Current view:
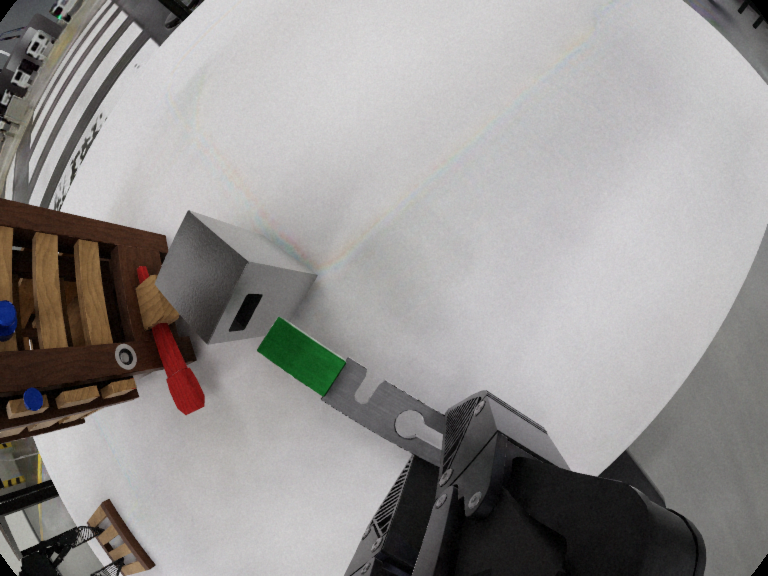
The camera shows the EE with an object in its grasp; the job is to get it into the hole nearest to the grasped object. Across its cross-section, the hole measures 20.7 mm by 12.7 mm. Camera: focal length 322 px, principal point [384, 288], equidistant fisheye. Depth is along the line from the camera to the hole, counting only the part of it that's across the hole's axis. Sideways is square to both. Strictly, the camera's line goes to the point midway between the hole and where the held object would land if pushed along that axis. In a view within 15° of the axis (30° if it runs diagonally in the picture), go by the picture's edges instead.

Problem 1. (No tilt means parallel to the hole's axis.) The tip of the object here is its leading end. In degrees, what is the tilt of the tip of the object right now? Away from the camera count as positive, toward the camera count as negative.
-9.0°

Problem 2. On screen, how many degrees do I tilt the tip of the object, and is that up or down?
4.8°, up

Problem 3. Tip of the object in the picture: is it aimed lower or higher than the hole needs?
lower
